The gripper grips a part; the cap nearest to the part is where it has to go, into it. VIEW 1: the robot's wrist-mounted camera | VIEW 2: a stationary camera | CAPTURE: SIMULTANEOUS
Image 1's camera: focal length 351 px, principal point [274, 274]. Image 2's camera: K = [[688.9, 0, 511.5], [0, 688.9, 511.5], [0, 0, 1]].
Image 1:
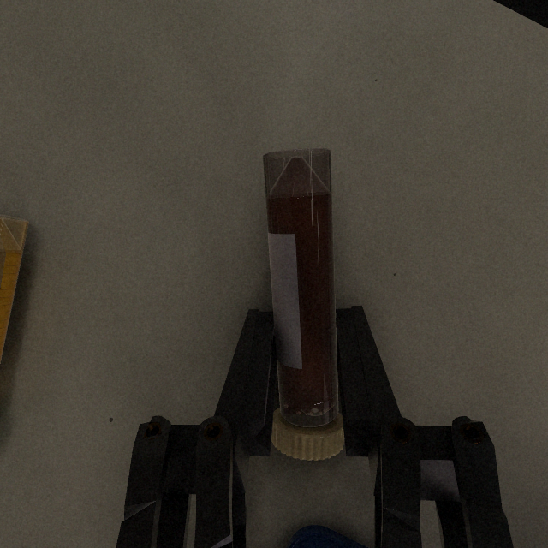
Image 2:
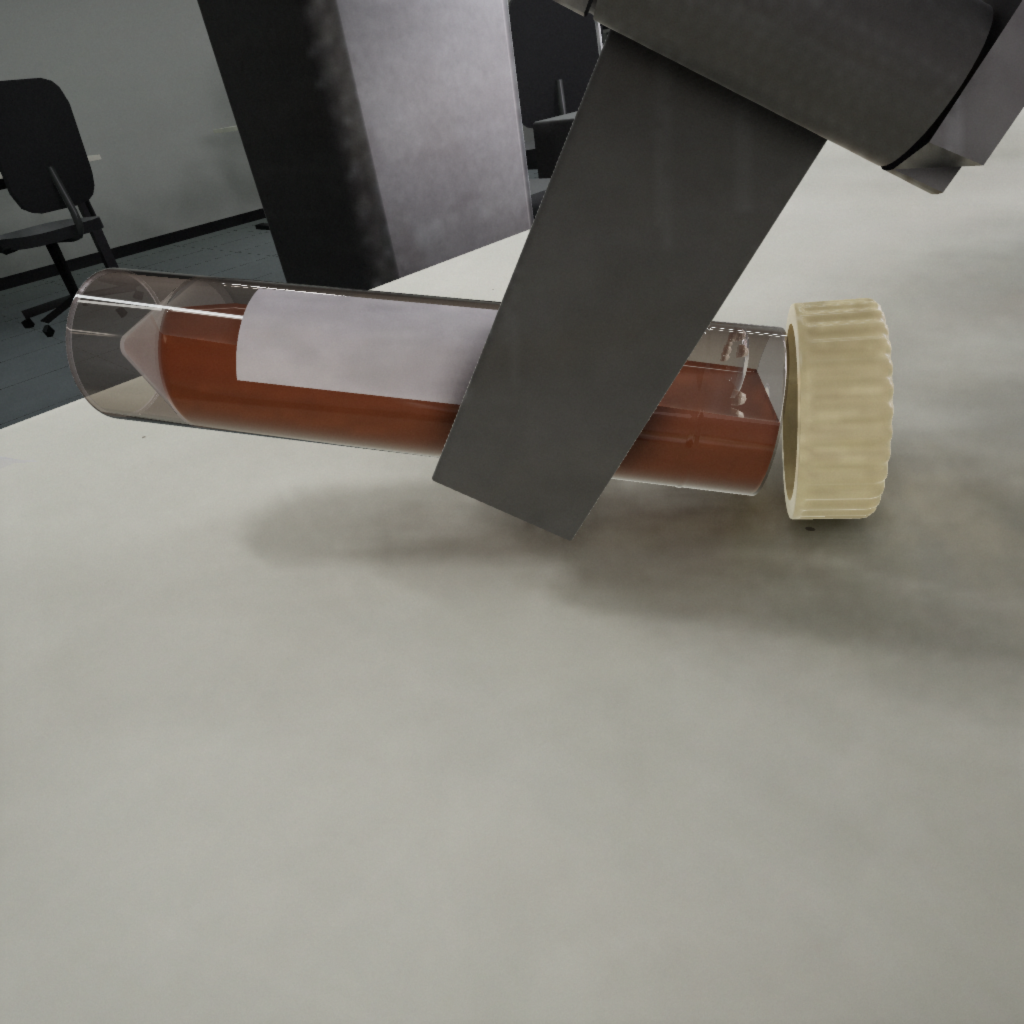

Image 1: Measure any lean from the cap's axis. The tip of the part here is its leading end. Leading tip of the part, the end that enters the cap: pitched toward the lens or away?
Away
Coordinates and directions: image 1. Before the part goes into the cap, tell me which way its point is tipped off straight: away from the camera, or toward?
Away
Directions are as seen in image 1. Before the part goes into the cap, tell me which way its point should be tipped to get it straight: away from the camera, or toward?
Toward
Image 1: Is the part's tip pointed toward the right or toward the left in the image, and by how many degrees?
Toward the right, 4°
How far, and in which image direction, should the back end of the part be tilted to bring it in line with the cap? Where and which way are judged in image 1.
4° to the right
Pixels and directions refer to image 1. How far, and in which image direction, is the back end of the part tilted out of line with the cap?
4° to the left
